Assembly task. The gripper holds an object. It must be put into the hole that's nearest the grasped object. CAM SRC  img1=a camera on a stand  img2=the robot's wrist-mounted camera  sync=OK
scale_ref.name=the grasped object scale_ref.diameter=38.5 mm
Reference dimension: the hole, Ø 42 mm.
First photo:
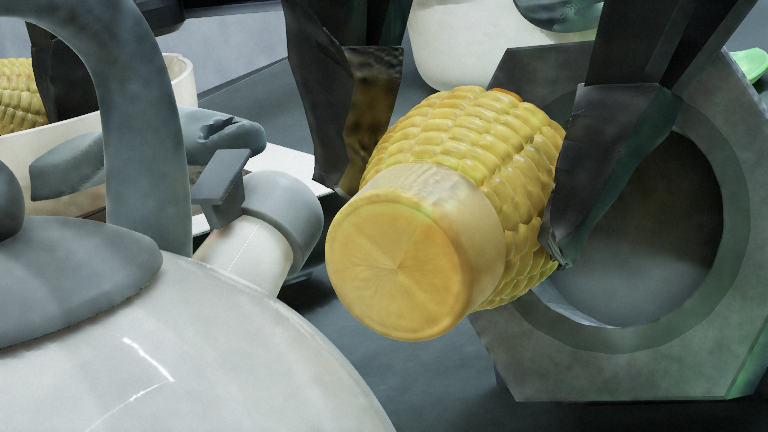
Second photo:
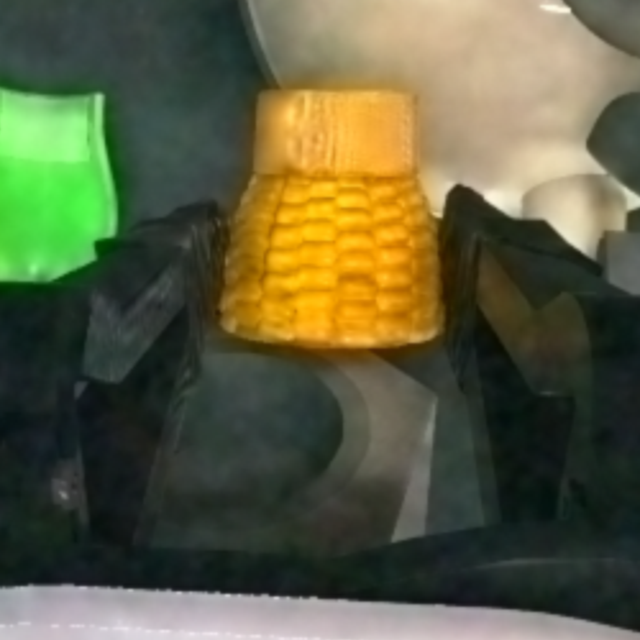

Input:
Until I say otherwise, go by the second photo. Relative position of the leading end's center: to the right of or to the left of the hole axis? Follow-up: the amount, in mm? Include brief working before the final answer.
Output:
Leading end at [330, 327], hole at [231, 423]
Gap along the axis ≈ 23.5 mm
Pushed straight in, it lands at [329, 427]
Its miss has a component of 98.3 px to the right
Scale that way ≈ 5.37 px/mm
Offset = 98.3 / 5.37 = 18.3 mm
Answer: right, 18.3 mm

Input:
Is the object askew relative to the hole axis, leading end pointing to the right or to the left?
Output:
left

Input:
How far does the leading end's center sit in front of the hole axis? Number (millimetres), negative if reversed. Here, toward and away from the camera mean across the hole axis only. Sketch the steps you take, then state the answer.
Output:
The second photo: leading end at [330, 327], hole at [231, 423]
The first photo: leading end at [487, 184], hole at [612, 217]
Let g be the gap along the axis, d the offset away from the second photo's camera, and s the offset to the right in the second photo
s ≈ 18.3 mm
In the second photo it looks 15.1 mm out along the axis: 0.73 g + 0.68 d - 0.05 s = 15.1
In the first photo it looks 2.7 mm across the axis (down is positive): 0.97 d + 0.24 s = 2.7
Solving: g = 23.6 mm, d = -1.7 mm
Answer: 1.7

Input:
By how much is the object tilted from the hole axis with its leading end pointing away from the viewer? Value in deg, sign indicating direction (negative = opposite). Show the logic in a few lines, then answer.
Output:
If it were straight, the object would be seen about 52° from end-on
It's seen about 79° from end-on
Its back end leans 79 - 52 = 27° away from the viewer, so its leading end points toward the viewer
Answer: -27
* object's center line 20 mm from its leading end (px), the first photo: [443, 225]
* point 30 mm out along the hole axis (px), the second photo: [221, 294]
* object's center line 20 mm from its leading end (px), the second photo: [334, 210]
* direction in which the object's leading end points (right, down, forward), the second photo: [-0.01, 0.98, 0.19]
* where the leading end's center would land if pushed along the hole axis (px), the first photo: [521, 196]

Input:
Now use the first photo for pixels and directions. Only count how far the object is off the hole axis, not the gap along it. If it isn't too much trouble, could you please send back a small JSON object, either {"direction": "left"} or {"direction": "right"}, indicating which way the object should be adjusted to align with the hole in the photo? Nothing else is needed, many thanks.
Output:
{"direction": "right"}

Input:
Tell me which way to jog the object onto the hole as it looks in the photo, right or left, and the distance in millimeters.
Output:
Right, 17.8 millimeters
